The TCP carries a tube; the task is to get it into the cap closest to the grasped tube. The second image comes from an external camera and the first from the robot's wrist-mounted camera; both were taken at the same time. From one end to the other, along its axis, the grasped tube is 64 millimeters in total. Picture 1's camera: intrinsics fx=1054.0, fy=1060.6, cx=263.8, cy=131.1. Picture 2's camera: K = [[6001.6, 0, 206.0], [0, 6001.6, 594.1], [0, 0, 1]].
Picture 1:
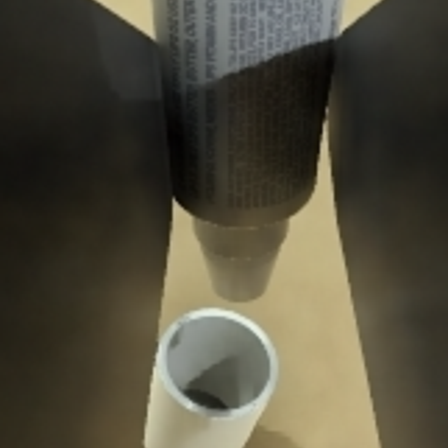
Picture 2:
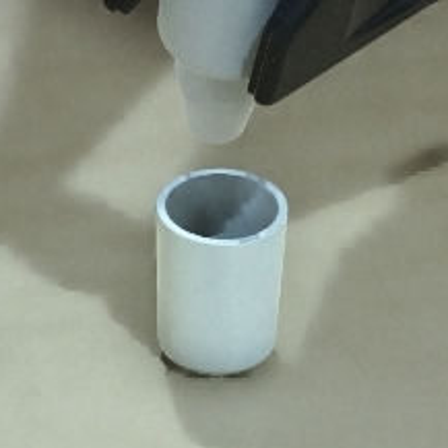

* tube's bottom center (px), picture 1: [239, 284]
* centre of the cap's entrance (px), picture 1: [218, 361]
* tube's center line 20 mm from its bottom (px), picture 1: [244, 147]
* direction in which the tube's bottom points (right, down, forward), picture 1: [-0.04, 0.79, 0.61]
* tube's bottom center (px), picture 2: [213, 124]
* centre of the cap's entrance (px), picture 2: [221, 206]
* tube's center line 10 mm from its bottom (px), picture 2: [222, 63]
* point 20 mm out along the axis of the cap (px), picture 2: [226, 59]
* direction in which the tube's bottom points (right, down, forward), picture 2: [-0.09, 0.61, 0.78]
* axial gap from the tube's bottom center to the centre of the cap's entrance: 12.7 mm
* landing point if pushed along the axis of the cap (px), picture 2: [211, 217]
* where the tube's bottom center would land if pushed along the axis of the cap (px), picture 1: [217, 343]
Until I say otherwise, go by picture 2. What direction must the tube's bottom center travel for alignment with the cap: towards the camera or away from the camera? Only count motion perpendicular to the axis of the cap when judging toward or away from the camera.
away
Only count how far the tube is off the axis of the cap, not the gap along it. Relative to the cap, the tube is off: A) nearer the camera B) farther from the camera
A
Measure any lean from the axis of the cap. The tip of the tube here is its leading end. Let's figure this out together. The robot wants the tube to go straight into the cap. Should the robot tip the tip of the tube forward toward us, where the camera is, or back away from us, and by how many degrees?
Forward toward us, 13 degrees.
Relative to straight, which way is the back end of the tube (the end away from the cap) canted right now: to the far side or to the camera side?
Camera side
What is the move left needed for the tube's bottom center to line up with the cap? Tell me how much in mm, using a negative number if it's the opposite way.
-1.2
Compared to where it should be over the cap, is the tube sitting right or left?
left
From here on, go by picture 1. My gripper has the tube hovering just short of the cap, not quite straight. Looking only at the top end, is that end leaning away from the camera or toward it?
Away from the camera.
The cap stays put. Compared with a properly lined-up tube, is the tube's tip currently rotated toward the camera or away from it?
The tip is rotated 6° toward the camera.
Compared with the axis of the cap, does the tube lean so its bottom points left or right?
right
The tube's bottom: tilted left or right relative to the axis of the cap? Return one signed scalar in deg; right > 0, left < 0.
+13
